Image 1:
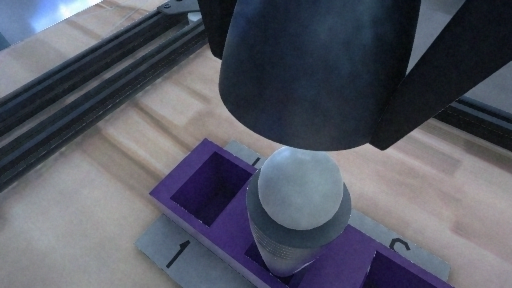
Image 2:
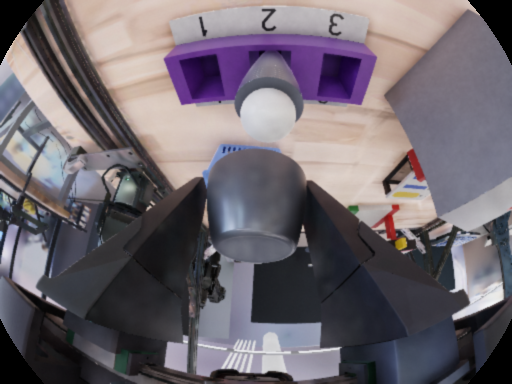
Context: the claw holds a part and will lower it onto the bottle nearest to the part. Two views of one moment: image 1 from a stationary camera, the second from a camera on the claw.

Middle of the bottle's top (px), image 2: (267, 134)

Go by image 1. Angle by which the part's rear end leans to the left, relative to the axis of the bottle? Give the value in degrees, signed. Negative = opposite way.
-5.7

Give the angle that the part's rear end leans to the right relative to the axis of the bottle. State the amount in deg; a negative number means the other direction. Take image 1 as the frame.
5.7
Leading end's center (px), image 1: (303, 89)
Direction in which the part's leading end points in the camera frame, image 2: [0.03, -0.78, 0.63]
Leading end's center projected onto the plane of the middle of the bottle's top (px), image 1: (293, 158)
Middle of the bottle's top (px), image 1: (304, 163)
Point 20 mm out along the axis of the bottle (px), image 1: (311, 127)
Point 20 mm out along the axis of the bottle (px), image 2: (266, 163)
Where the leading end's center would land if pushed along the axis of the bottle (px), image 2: (260, 134)
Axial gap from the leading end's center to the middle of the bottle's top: 3.31 cm
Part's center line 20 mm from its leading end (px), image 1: (324, 13)
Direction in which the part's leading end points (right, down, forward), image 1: [-0.11, 0.69, 0.71]

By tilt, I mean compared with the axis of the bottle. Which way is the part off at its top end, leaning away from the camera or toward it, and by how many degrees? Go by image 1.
Away from the camera, 9.4°

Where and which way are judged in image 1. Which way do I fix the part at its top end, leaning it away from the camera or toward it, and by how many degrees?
Toward the camera, 9.4°
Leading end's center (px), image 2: (257, 186)
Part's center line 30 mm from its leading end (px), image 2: (254, 248)
